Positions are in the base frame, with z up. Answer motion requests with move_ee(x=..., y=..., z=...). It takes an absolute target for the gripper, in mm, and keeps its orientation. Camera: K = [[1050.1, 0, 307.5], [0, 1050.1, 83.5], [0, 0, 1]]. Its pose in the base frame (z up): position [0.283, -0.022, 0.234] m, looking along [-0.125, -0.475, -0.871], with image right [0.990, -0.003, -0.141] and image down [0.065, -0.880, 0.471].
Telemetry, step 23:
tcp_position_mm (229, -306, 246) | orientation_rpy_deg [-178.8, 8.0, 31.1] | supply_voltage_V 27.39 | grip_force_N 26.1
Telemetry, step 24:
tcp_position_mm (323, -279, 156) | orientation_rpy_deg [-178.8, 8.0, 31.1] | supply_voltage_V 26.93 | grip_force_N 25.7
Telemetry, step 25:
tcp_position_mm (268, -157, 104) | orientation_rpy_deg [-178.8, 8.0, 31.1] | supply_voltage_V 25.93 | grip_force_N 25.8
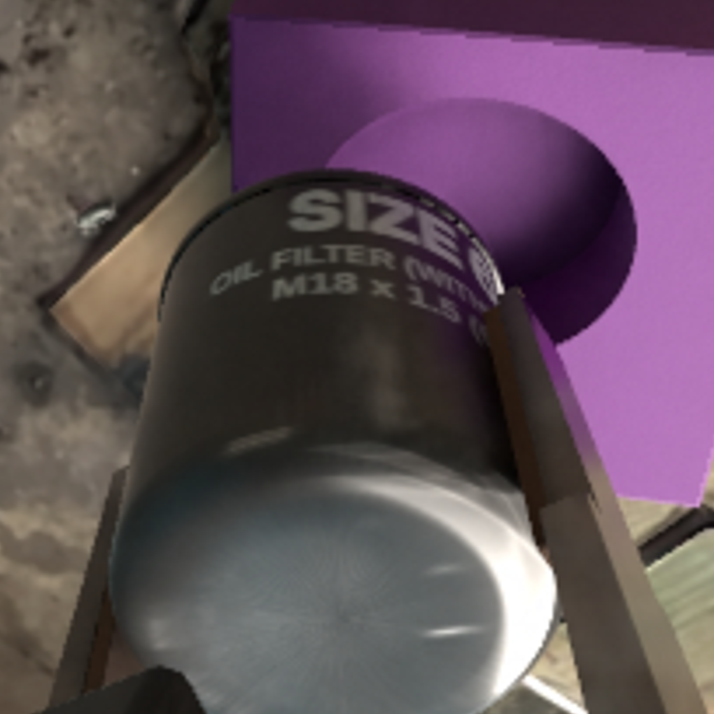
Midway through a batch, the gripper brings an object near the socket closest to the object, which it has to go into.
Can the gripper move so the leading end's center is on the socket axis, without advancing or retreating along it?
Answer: move_ee(x=294, y=-155, z=104)
